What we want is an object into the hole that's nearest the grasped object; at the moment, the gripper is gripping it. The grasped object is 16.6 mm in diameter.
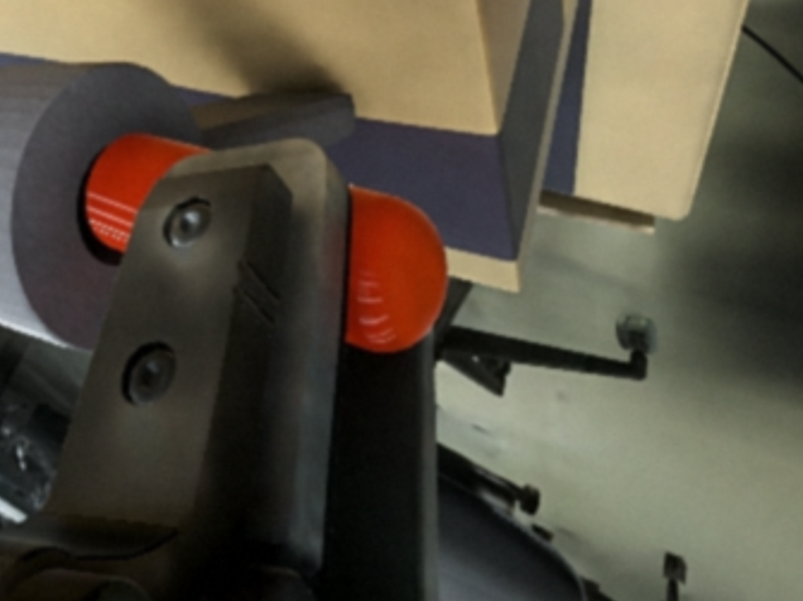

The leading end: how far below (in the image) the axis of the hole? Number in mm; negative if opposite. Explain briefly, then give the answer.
Leading end at (129, 189), hole at (122, 201)
Gap along the axis ≈ 2.7 mm
Pushed straight in, it lands at (116, 187)
Its miss has a component of 13.1 px up in the image
Scale that way ≈ 6.95 px/mm
Offset = 13.1 / 6.95 = 1.9 mm
Final answer: -1.9
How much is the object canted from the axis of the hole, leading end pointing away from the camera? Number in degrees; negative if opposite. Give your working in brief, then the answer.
Leading end at (129, 189)
30 mm back along its center line: (290, 241)
If it were straight, that would be at (302, 212)
The difference has a component of 7.8 px towards the camera
At about 4.67 px/mm, that's 7.8 / 4.67 = 1.7 mm
Its rear end leans asin(1.7 / 30) = 3° that way, so its leading end points away from the camera
Final answer: 3
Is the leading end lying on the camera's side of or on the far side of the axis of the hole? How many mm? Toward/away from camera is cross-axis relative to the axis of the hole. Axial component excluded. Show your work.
Leading end at (129, 189), hole at (122, 201)
Gap along the axis ≈ 2.7 mm
Pushed straight in, it lands at (116, 187)
Its miss has a component of 7.2 px towards the camera
Scale that way ≈ 4.74 px/mm
Offset = 7.2 / 4.74 = 1.5 mm
Final answer: Camera's side, 1.5 mm
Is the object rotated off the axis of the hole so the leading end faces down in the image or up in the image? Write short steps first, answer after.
Leading end at (129, 189)
30 mm back along its center line: (290, 241)
If it were straight, that would be at (302, 212)
The difference has a component of 30.9 px down in the image
At about 8.7 px/mm, that's 30.9 / 8.7 = 3.6 mm
Its rear end leans asin(3.6 / 30) = 7° that way, so its leading end points up in the image
Final answer: Up
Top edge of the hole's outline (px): (130, 140)
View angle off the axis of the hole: 45 degrees
